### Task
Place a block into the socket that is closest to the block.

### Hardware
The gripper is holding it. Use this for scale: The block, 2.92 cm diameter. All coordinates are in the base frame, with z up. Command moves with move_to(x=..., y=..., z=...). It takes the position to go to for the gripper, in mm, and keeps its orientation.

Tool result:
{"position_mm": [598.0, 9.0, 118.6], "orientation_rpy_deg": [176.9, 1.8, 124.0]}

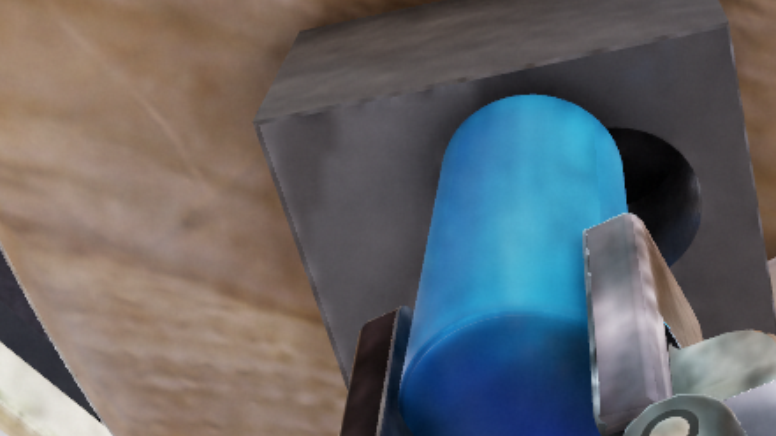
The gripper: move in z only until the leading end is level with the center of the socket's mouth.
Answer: move_to(x=598.0, y=9.0, z=116.5)
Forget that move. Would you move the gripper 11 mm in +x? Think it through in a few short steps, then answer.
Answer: Now at [598.0, 9.0, 118.6]
Move by [11.0, 0.0, 0.0]
x: 598.0 + 11.0 = 609.0
y: 9.0 + 0.0 = 9.0
z: 118.6 + 0.0 = 118.6
Final answer: move_to(x=609.0, y=9.0, z=118.6)
